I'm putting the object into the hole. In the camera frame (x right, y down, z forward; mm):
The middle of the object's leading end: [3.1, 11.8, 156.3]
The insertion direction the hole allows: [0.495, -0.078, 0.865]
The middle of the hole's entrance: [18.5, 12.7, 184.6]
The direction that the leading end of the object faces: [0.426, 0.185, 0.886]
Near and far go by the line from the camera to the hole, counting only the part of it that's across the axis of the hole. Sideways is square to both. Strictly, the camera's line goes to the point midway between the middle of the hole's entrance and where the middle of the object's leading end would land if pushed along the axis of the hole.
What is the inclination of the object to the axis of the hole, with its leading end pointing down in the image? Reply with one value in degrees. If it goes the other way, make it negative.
13.1
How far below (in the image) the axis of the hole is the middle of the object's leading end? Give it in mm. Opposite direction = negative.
-3.0
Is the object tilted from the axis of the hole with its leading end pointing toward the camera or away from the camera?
Away
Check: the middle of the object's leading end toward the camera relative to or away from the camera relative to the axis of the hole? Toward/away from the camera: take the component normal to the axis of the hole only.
Toward
